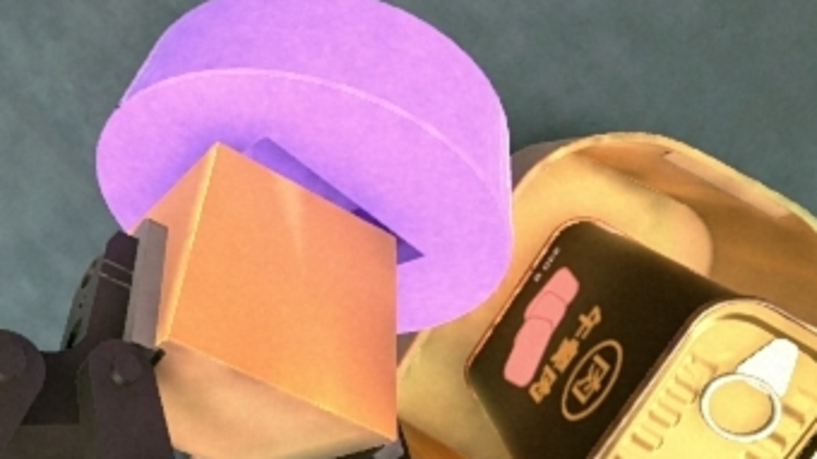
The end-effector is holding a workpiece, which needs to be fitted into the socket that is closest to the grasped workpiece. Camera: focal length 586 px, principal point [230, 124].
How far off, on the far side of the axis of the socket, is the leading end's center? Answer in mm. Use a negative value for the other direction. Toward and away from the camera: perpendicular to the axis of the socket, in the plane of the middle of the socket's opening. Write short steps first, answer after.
Leading end at [254, 234], socket at [285, 230]
Gap along the axis ≈ 11.3 mm
Pushed straight in, it lands at [264, 201]
Its miss has a component of 21.7 px closer to the camera
Scale that way ≈ 2.0 px/mm
Offset = 21.7 / 2.0 = 10.8 mm
Final answer: -10.8

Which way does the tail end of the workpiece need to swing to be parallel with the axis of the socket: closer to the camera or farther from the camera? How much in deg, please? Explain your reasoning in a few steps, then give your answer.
If it were straight, the workpiece would be seen about 58° from end-on
It's seen about 56° from end-on
Its tail end leans 58 - 56 = 2° closer to the camera, so its leading end points farther from the camera
Final answer: 2° farther

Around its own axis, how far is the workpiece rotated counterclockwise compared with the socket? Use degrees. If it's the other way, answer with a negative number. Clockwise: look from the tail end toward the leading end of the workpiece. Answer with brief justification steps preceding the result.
Across its leading end, its midline runs from [167, 190] to [332, 273]
Matched to the socket, that would run from [171, 187] to [328, 276]
So it's rolled about 4° counterclockwise
Final answer: 4

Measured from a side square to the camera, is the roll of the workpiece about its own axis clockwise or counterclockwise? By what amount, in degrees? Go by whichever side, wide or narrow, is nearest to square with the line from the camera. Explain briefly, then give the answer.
Across its leading end, its midline runs from [167, 190] to [332, 273]
Square to the camera, that would run from [156, 218] to [354, 250]
So it's rolled about 29° clockwise
Final answer: 29° clockwise

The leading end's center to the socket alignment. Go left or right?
right

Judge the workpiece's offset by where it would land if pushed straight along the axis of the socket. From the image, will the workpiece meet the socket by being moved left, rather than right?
No

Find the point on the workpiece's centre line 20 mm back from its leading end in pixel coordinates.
[244, 302]

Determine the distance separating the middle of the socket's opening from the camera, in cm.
17.5 cm

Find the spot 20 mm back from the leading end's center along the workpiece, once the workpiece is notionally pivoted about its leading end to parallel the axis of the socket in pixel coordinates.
[232, 300]
